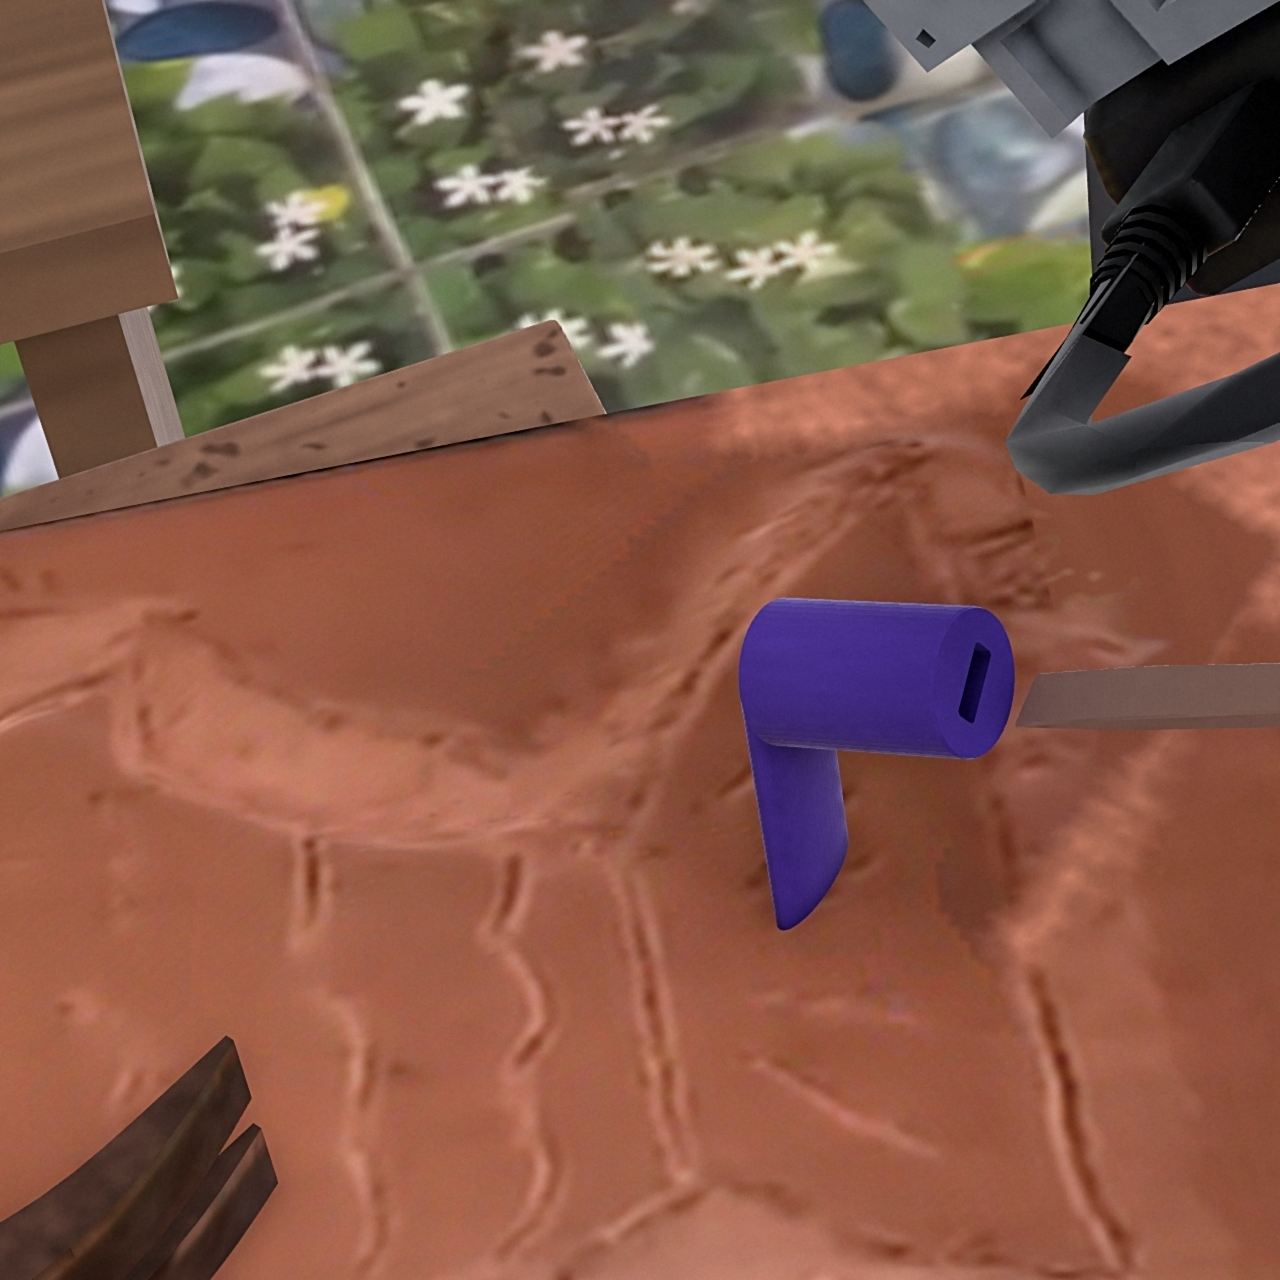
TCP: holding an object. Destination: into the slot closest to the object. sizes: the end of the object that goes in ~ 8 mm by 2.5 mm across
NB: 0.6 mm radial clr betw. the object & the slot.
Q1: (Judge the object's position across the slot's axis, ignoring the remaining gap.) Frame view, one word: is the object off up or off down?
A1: down
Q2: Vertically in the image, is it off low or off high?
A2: Low
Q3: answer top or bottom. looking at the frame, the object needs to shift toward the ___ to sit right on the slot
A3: top
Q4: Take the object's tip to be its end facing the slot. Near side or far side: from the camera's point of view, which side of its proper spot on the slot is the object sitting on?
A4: Far side
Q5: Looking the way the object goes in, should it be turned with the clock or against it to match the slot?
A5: Against it
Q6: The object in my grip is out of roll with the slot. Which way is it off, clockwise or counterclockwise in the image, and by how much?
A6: Clockwise, by 16.6°.
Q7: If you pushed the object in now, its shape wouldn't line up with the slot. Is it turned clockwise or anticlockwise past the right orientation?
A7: It's turned clockwise past it.
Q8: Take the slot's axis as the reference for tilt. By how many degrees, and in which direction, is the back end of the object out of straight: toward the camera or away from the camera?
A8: 3.0°, toward the camera
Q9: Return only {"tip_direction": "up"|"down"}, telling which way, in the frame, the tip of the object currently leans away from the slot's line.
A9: {"tip_direction": "down"}
